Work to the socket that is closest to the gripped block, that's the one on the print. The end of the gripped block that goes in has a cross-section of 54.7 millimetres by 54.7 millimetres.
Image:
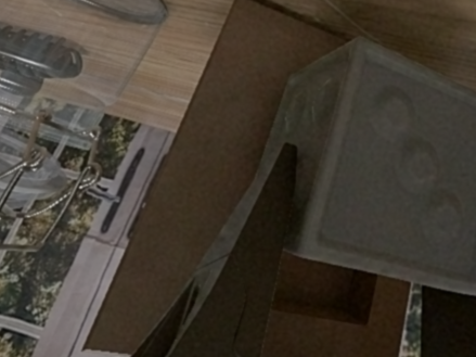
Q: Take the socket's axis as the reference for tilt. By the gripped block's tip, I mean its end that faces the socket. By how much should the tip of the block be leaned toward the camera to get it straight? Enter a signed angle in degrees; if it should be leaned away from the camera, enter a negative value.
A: -5°
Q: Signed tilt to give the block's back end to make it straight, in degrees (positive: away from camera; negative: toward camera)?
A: -5°
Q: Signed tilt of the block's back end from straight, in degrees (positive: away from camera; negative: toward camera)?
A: +5°
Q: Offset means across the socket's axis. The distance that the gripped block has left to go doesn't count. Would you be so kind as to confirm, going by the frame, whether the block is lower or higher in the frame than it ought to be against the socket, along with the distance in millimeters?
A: Higher, 23 mm
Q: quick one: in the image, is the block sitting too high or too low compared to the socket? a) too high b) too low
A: a
